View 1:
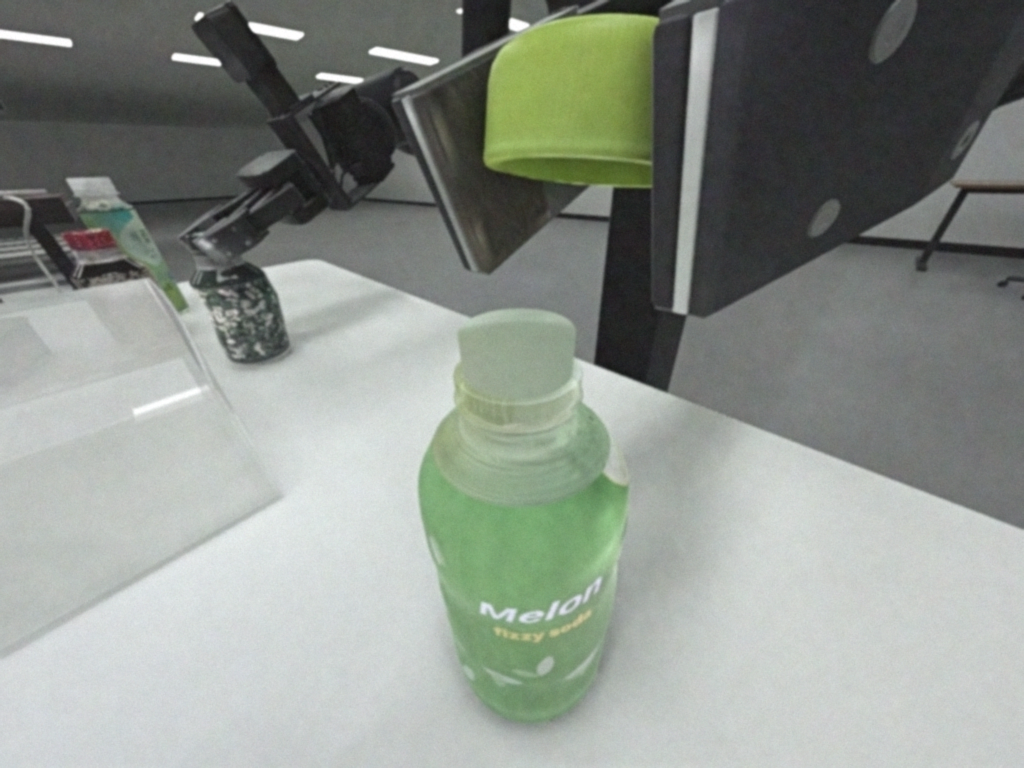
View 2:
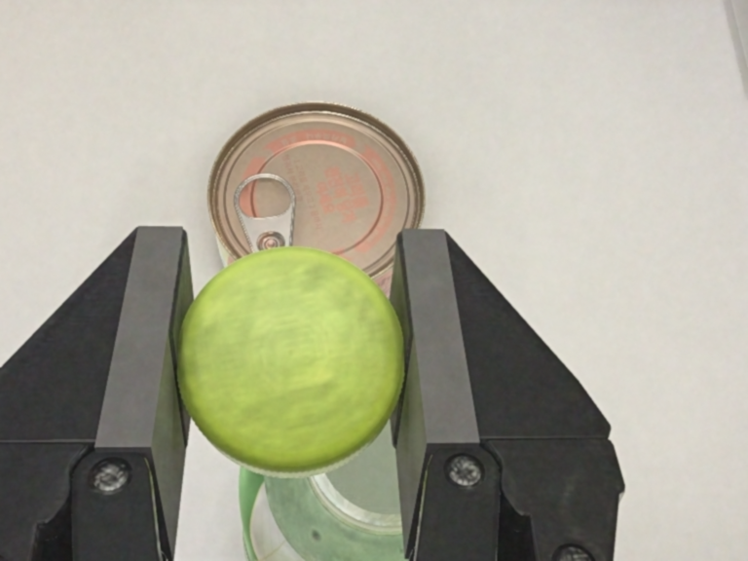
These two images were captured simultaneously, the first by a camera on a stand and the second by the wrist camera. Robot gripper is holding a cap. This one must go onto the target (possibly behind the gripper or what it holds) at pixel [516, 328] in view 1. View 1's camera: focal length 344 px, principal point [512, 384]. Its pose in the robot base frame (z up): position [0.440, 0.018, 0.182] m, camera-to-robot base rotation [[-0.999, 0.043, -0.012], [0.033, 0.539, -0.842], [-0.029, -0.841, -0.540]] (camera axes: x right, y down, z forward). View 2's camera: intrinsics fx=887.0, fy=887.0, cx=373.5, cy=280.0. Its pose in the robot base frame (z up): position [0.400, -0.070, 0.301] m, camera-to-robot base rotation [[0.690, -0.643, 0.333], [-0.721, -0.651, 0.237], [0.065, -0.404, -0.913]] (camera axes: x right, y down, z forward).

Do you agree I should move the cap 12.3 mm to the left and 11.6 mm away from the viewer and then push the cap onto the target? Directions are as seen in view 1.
No. Swing the cap's back end 6° to the left and 7° toward the viewer, pivoting on its lower end. Then make that move, and guide it straight on.
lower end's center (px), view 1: [590, 174]
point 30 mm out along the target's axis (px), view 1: [512, 169]
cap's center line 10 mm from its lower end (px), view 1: [604, 86]
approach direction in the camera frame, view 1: [0.03, 0.84, 0.54]
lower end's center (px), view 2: [293, 367]
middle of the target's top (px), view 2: [394, 428]
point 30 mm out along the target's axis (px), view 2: [412, 375]
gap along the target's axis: 29.2 mm
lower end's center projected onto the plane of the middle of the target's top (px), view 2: [296, 420]
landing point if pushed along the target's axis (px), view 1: [576, 354]

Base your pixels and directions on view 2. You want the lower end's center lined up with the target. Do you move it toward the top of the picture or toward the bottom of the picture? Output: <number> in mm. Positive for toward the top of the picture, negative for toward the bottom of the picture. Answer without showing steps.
-1.1

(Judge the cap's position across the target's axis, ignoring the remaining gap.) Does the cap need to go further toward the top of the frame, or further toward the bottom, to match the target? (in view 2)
Further toward the bottom
